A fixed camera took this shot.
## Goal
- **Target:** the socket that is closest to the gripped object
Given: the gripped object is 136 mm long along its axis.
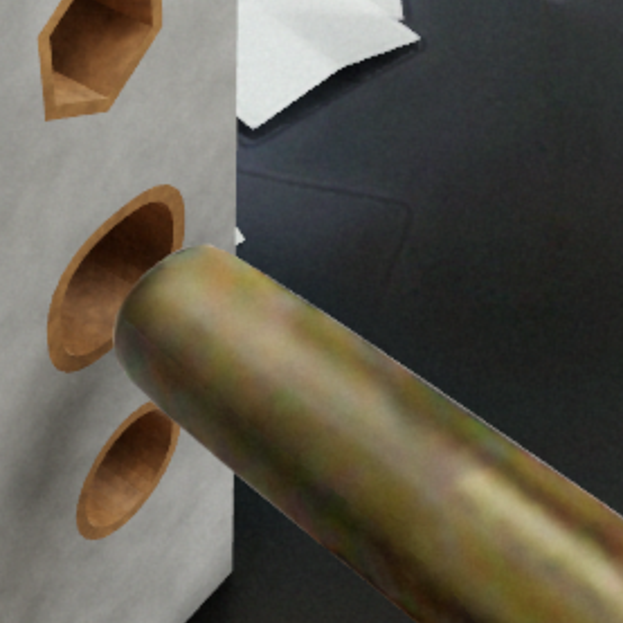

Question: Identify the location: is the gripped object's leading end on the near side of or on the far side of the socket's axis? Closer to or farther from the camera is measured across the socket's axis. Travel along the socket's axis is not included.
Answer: near side
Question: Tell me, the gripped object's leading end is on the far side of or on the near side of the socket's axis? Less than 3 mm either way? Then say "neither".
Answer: neither
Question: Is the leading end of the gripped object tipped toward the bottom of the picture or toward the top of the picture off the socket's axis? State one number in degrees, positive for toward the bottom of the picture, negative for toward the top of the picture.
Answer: -6
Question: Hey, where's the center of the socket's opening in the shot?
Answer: [118, 279]
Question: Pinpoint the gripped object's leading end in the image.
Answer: [151, 295]
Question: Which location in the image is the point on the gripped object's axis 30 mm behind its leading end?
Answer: [486, 548]
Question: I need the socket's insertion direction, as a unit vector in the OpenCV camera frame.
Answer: [-0.70, -0.41, 0.58]
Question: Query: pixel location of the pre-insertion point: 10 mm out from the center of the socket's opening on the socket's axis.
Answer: [221, 339]
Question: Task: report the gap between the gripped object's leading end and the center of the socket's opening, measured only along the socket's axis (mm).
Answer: 4.1 mm
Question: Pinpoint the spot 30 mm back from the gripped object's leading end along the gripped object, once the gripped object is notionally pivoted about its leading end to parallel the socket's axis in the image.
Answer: [512, 508]
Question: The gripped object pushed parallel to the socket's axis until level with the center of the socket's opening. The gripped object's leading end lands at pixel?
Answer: [110, 271]
